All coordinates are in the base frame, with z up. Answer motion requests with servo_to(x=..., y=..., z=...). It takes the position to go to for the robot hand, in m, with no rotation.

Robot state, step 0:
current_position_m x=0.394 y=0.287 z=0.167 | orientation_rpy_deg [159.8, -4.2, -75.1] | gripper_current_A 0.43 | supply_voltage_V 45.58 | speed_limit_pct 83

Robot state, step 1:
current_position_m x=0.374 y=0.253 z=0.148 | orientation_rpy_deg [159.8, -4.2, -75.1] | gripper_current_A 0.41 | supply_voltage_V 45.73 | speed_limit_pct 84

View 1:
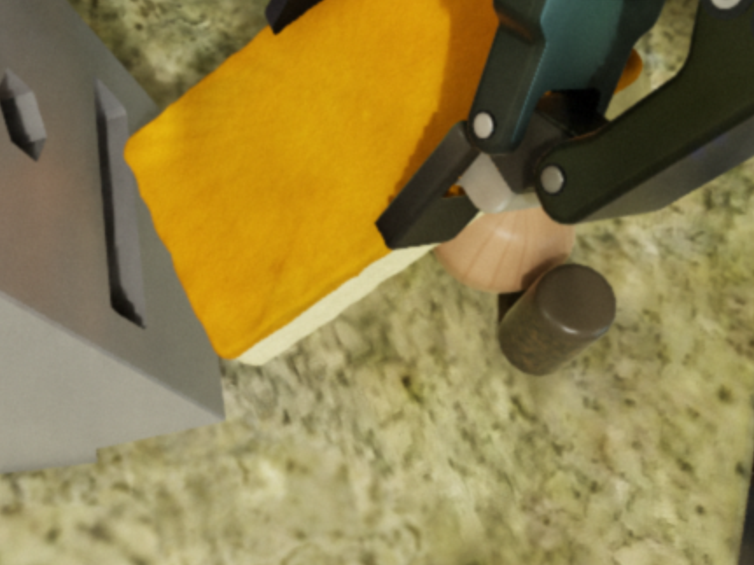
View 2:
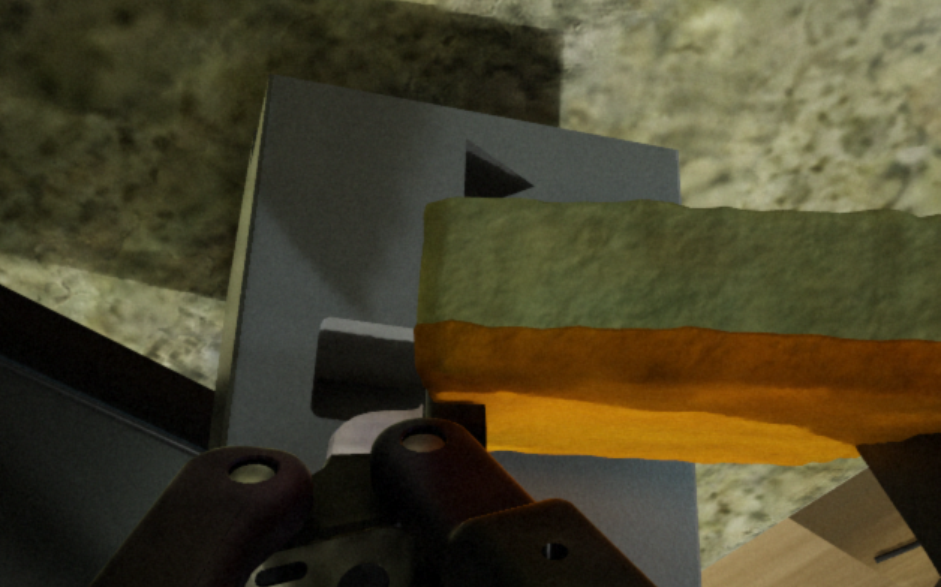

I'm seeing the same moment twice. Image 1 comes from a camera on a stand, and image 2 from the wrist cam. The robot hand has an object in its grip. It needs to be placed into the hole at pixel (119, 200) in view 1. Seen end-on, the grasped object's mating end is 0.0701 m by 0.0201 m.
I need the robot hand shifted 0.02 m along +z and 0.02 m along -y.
servo_to(x=0.374, y=0.233, z=0.168)

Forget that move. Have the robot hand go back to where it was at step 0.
servo_to(x=0.394, y=0.287, z=0.167)
